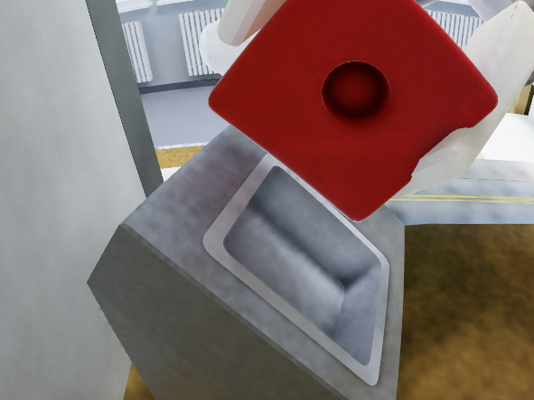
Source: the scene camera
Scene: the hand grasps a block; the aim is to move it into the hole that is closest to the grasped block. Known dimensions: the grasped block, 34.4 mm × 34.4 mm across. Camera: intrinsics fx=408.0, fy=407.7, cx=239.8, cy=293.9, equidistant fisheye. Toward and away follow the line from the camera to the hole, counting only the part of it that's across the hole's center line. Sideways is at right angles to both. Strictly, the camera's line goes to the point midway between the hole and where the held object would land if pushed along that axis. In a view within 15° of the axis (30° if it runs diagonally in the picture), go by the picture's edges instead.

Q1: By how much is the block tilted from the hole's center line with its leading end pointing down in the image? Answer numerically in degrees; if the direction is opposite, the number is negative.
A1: 1
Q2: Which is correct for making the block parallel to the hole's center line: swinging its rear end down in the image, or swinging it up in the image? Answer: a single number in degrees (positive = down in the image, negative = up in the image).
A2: 1
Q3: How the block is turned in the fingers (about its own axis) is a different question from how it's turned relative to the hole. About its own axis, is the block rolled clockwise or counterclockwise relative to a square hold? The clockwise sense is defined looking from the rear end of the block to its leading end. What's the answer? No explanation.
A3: Counterclockwise
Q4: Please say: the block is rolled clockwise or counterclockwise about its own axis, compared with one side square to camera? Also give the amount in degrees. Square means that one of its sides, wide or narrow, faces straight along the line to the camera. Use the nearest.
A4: 11 deg counterclockwise
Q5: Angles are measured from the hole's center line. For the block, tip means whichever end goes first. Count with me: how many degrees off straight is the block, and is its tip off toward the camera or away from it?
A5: 5 degrees, toward the camera.
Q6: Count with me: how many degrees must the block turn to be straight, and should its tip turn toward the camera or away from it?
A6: 5 degrees, away from the camera.
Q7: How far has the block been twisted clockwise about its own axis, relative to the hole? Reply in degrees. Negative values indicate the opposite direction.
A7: -8
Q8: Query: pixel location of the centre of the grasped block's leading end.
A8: [290, 136]
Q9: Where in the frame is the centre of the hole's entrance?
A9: [319, 254]
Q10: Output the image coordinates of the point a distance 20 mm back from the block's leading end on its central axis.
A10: [358, 64]
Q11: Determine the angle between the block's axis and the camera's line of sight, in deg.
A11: 73
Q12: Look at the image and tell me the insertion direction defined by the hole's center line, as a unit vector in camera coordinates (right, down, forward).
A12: [-0.56, 0.47, 0.68]
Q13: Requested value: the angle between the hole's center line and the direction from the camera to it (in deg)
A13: 59
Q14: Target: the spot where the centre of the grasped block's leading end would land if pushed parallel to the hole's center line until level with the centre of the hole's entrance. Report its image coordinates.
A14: [248, 181]
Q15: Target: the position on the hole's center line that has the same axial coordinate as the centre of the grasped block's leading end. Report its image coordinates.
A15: [366, 216]
